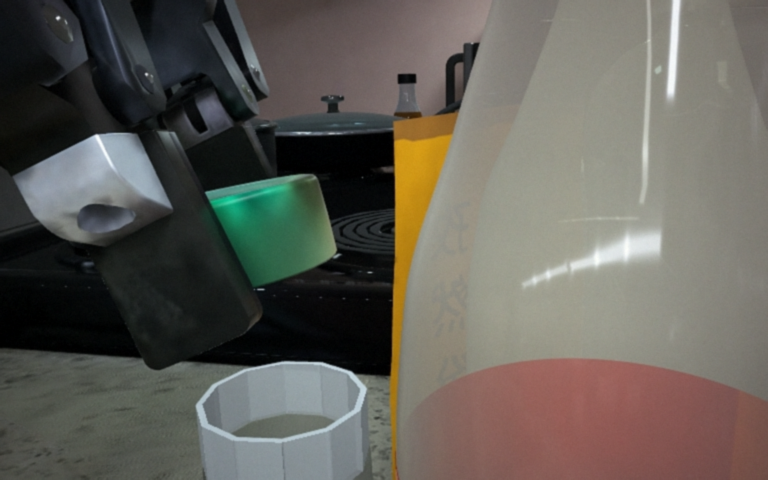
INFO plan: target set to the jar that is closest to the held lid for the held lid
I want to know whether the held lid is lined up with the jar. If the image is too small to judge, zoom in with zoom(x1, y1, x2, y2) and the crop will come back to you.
zoom(30, 30, 480, 480)
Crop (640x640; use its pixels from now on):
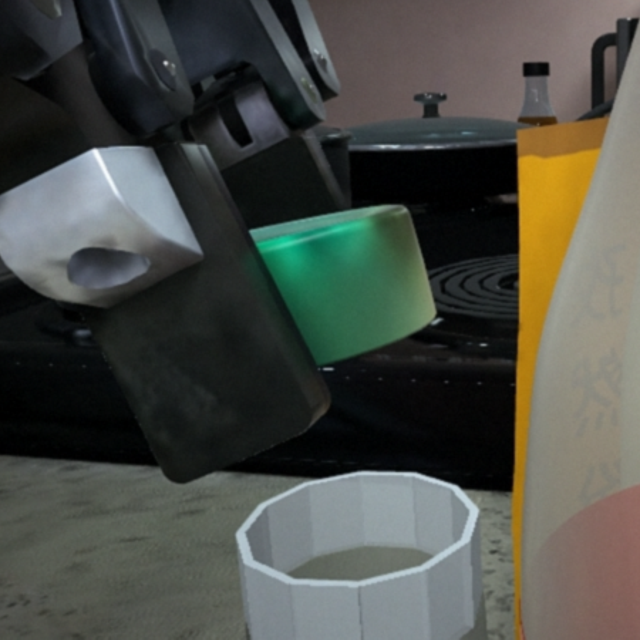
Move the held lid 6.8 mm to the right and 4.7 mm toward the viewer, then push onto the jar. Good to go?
No. Swing the held lid's tail end 10 degrees to the right and 6 degrees toward the viewer, pivoting on its leading end. Then make that move, and guide it straight on.
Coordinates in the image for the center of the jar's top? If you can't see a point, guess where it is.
(359,521)
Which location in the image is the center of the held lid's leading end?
(299,347)
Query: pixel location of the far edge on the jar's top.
(353,472)
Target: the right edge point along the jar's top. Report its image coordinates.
(476,506)
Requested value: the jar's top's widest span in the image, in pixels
243
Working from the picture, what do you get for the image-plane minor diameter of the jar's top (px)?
112
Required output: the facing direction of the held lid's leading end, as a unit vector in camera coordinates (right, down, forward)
[0.22, 0.96, 0.16]
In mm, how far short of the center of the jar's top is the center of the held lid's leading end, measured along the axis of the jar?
27.2 mm
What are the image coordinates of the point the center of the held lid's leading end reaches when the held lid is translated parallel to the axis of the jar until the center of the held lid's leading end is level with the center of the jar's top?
(314,513)
